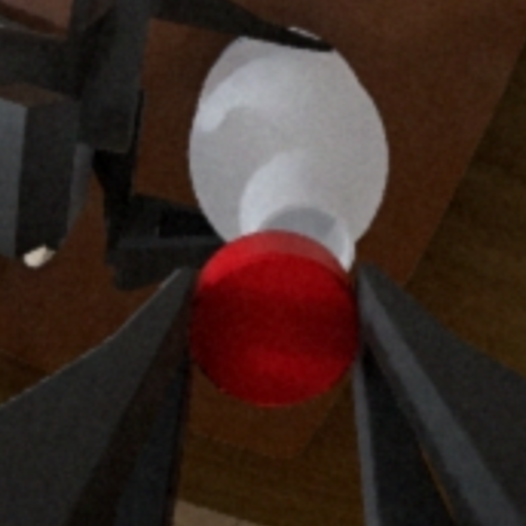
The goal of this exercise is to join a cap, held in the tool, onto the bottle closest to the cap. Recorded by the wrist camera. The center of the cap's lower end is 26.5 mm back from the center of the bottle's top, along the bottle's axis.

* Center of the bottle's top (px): (303,251)
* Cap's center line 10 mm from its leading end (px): (274,323)
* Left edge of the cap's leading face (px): (195,310)
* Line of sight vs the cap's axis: 21.7 degrees
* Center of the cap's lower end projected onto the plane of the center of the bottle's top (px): (272,252)
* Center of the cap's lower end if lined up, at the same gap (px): (311,302)
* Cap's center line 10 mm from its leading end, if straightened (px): (274,329)
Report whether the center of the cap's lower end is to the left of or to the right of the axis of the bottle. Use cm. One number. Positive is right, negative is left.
-0.7
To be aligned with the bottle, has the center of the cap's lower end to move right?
Yes
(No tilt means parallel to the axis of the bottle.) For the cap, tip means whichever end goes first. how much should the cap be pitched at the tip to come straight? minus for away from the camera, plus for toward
+6.2°
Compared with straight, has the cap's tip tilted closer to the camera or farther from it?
Farther from the camera.
